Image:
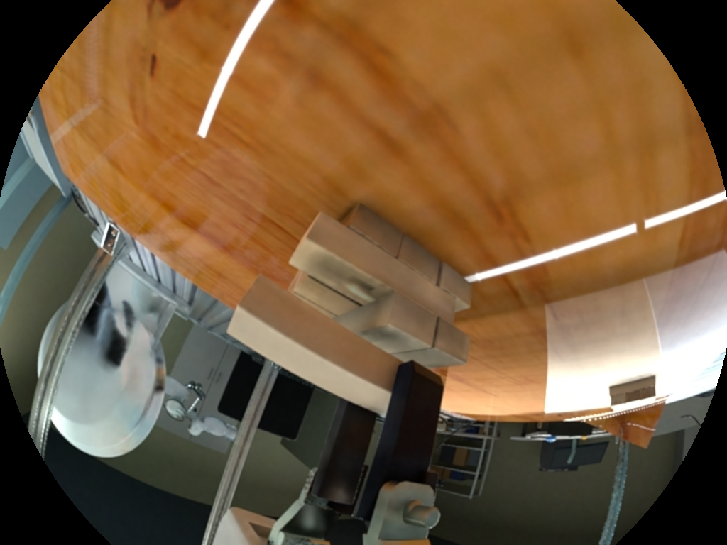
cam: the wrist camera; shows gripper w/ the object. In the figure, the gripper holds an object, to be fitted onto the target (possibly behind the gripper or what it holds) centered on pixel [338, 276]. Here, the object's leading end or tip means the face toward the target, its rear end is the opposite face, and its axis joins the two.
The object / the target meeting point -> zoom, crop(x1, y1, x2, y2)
crop(190, 200, 480, 490)
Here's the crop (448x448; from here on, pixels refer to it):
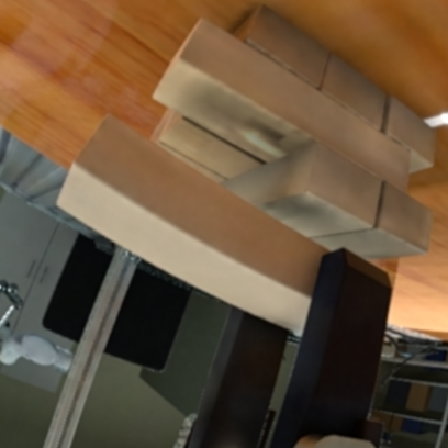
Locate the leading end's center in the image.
[228, 222]
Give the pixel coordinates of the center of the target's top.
[228, 118]
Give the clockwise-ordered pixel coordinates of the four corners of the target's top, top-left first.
[177, 57], [316, 140], [267, 163], [149, 98]
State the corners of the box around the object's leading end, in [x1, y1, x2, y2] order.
[84, 110, 370, 290]
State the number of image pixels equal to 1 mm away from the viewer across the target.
1.9
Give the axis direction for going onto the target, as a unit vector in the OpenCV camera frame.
[0.28, -0.80, 0.53]
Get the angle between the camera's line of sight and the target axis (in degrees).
61
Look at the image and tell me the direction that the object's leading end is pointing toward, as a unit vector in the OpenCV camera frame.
[0.22, -0.65, 0.73]
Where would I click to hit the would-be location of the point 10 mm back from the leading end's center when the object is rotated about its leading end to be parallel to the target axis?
[215, 259]
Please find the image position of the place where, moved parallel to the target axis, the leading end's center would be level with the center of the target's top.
[258, 137]
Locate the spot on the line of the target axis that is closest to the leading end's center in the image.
[194, 204]
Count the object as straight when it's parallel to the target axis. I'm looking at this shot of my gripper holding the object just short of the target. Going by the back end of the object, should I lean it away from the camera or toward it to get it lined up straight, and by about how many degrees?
Away from the camera, 15°
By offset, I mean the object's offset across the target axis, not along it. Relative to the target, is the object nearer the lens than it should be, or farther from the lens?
Farther
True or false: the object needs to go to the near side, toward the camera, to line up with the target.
True
